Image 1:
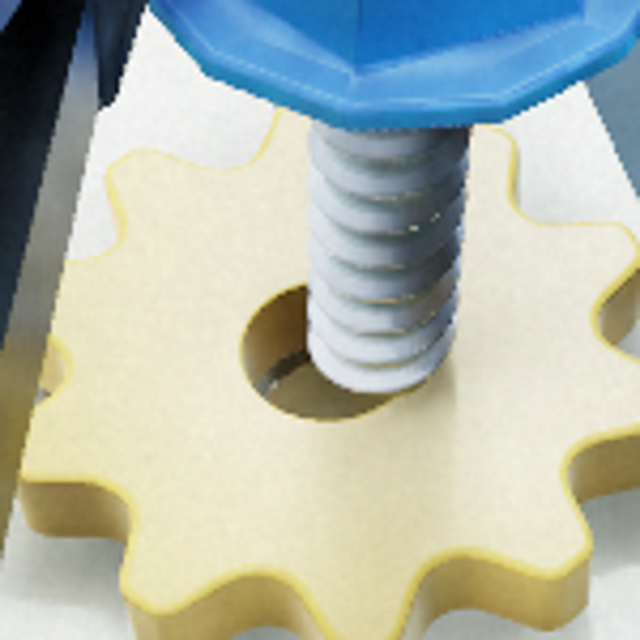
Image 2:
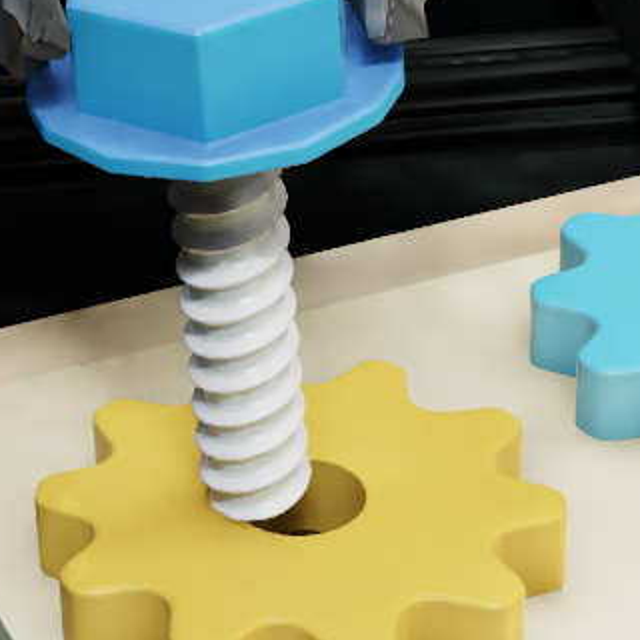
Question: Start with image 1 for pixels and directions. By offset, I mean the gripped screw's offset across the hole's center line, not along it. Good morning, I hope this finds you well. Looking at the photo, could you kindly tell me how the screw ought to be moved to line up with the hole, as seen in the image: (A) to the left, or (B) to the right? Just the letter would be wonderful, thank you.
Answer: A

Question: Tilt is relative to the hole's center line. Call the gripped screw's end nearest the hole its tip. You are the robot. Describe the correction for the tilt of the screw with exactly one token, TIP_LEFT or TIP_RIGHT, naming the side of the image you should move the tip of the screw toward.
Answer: TIP_RIGHT
